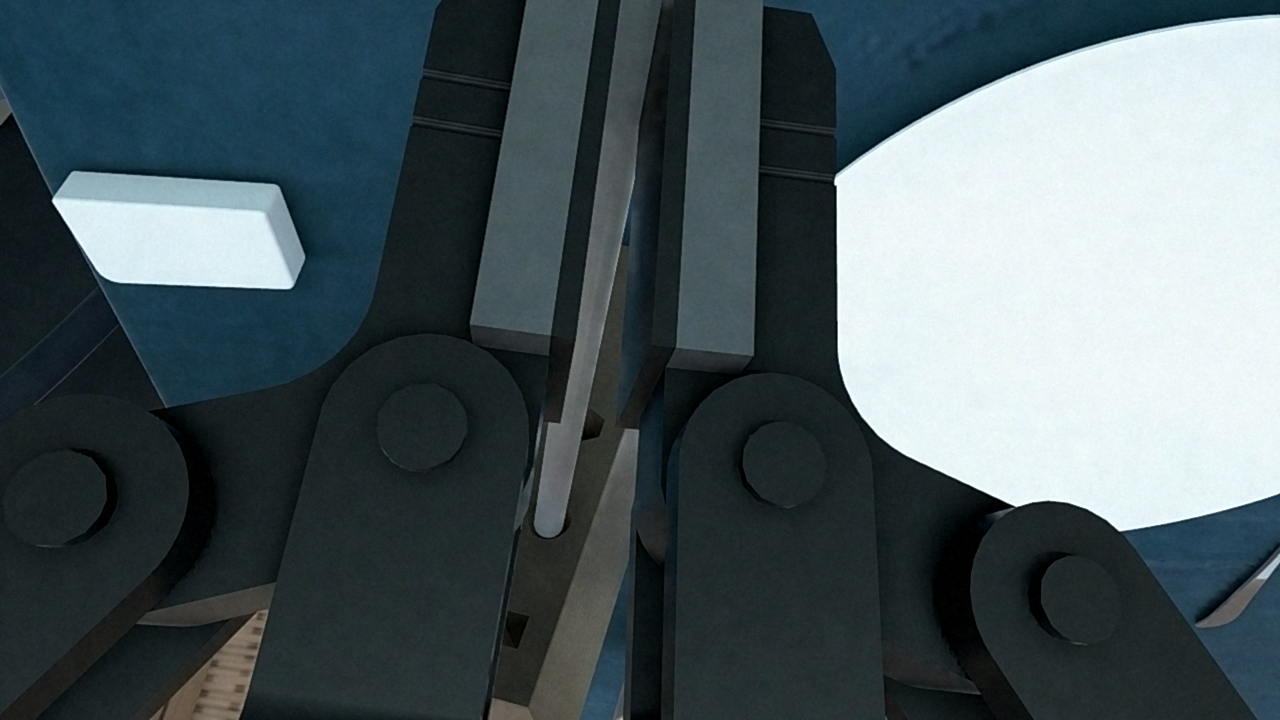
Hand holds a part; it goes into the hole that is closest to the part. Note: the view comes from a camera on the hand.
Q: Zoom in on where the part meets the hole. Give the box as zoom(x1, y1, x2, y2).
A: zoom(460, 410, 680, 630)
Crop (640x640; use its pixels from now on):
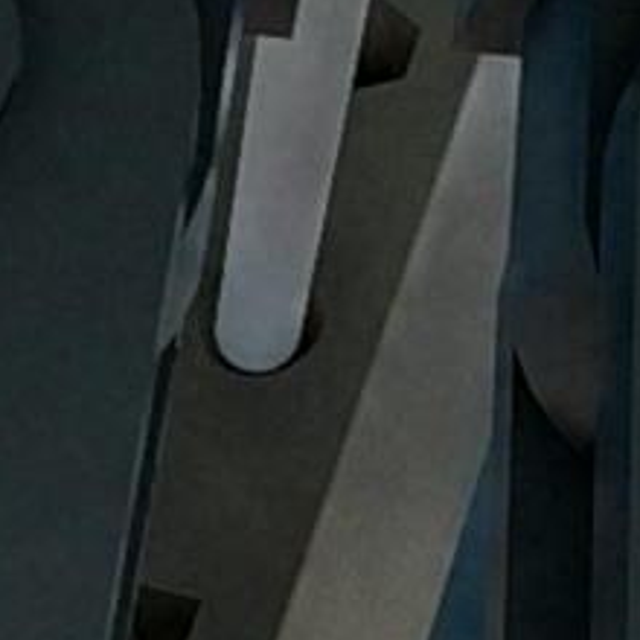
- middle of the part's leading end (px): (256, 335)
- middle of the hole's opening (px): (259, 315)
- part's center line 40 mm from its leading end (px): (301, 77)
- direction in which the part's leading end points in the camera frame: [-0.15, 0.53, 0.83]
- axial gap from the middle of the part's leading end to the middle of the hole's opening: 8.0 mm
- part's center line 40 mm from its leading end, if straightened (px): (170, 8)
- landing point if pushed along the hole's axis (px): (270, 387)

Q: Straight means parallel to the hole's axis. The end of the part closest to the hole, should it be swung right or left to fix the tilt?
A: It should be swung right.

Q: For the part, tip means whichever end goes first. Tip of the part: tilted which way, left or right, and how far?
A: 9° to the left

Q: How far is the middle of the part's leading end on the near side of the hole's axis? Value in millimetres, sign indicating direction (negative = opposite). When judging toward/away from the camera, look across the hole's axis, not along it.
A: 6.0

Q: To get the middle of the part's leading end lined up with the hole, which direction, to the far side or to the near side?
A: far side

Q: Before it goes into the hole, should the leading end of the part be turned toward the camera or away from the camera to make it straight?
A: toward

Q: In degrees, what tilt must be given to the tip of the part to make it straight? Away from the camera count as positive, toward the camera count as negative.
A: -9°
